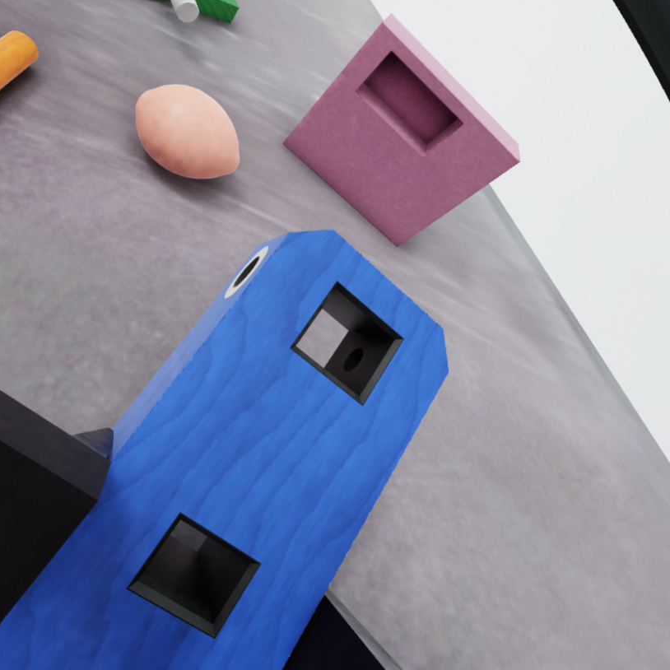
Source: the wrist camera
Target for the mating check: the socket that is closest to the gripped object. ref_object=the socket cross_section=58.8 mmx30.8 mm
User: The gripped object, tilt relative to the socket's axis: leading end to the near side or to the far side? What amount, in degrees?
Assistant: 29 degrees to the near side
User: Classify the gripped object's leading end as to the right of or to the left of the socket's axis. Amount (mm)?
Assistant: 8.6 mm right
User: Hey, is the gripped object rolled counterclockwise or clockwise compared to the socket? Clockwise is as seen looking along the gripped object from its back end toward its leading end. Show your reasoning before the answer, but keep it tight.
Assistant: Across its leading end, its midline runs from (307, 232) to (415, 327)
Matched to the socket, that would run from (306, 232) to (417, 327)
So it's rolled about 3° clockwise
Final answer: Clockwise
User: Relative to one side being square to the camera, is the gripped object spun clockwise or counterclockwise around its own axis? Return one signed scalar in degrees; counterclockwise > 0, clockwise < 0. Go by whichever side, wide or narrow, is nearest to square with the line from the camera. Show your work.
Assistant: Across its leading end, its midline runs from (307, 232) to (415, 327)
Square to the camera, that would run from (301, 239) to (429, 326)
So it's rolled about 23° clockwise
Final answer: -23
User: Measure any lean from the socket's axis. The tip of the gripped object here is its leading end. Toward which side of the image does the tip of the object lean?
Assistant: Right
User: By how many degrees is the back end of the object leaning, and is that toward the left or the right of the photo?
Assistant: 12°, toward the left.
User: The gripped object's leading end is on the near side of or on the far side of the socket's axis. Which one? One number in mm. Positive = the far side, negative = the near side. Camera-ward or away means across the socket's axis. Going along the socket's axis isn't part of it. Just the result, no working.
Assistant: -9.4
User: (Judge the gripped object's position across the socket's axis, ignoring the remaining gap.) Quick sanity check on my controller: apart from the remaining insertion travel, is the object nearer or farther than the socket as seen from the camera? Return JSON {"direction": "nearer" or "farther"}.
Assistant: {"direction": "nearer"}
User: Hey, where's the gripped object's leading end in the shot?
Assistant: (363, 281)
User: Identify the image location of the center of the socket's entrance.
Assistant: (408, 107)
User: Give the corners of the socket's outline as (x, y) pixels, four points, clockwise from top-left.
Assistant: (391, 50), (464, 123), (423, 157), (354, 91)
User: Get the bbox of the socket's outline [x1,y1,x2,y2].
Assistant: [354, 50, 464, 157]
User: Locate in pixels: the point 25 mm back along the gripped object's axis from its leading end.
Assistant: (313, 355)
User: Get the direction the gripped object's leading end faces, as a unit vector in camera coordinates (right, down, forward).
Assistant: [0.58, -0.76, 0.29]
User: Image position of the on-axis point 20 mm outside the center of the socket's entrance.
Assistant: (403, 119)
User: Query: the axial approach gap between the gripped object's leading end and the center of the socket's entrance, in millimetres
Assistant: 165.4
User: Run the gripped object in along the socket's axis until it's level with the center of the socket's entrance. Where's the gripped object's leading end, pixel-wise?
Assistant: (428, 96)
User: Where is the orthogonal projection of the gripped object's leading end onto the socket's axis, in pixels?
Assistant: (327, 292)
